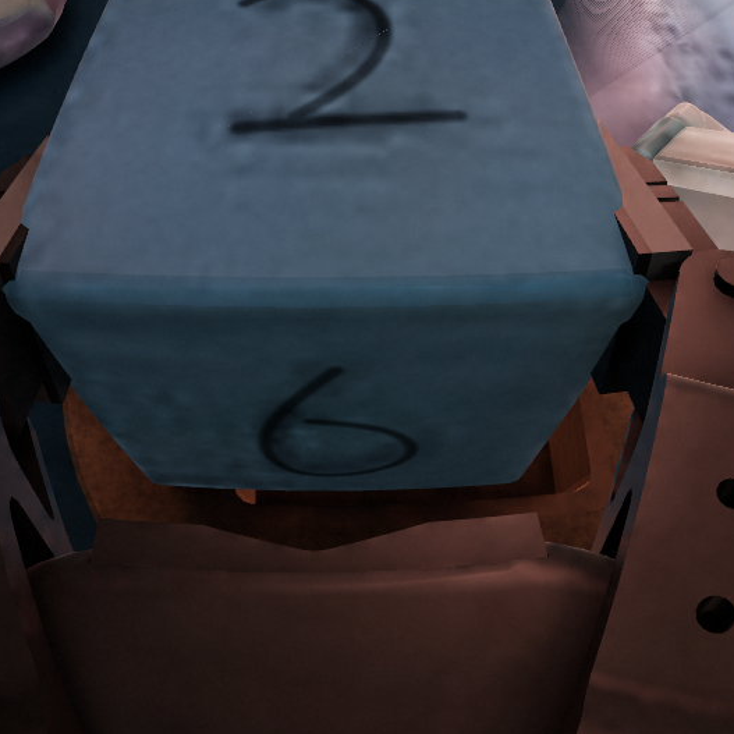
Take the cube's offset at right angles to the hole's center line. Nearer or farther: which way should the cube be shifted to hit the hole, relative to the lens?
Farther
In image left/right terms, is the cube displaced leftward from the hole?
Yes
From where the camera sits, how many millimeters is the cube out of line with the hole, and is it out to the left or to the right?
16.1 mm, to the left
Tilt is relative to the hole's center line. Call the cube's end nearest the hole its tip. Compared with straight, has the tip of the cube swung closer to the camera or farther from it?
closer
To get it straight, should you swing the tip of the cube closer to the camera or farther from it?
farther
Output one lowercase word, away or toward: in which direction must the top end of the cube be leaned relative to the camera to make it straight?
toward
